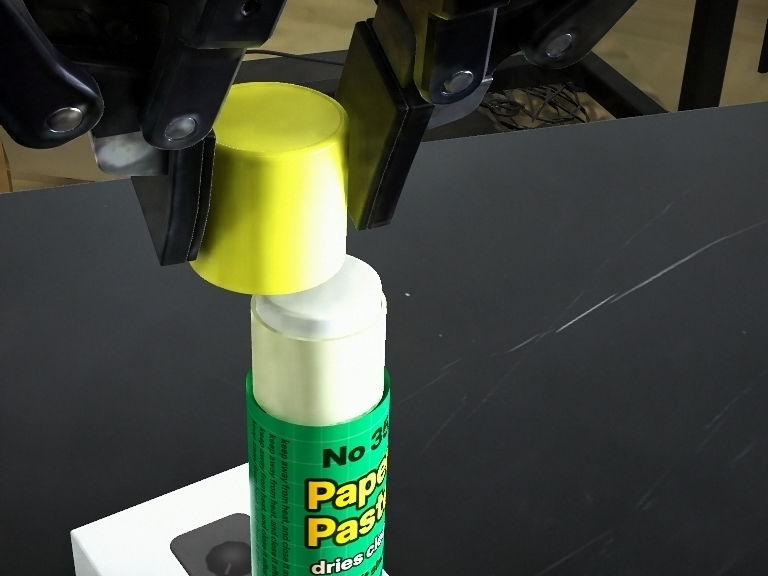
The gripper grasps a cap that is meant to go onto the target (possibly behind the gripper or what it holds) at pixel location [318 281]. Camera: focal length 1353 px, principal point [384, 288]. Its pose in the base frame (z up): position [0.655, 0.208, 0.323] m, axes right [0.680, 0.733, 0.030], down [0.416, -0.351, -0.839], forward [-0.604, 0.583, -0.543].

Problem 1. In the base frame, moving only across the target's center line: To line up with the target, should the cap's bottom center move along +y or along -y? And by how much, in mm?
+y, 9 mm
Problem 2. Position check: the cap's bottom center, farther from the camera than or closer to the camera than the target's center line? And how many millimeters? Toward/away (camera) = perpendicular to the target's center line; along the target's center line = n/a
closer, 2 mm
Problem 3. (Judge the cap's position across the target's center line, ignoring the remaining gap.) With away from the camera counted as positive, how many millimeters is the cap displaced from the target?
-2 mm
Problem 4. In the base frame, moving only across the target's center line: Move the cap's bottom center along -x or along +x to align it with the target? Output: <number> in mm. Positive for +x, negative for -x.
5
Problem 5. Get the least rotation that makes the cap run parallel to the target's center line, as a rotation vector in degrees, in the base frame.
[0, -2, 0]
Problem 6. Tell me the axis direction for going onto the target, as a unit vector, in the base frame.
[0.00, 0.00, -1.00]
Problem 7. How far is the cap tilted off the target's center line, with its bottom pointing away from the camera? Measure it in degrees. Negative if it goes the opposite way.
1
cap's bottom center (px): [266, 251]
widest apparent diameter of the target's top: 126 px
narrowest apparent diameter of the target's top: 68 px
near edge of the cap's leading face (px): [265, 296]
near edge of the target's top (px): [320, 317]
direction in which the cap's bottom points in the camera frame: [-0.05, 0.83, 0.56]
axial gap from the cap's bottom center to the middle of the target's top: 8 mm
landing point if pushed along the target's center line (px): [267, 286]
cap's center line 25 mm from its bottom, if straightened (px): [264, 134]
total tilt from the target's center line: 2°
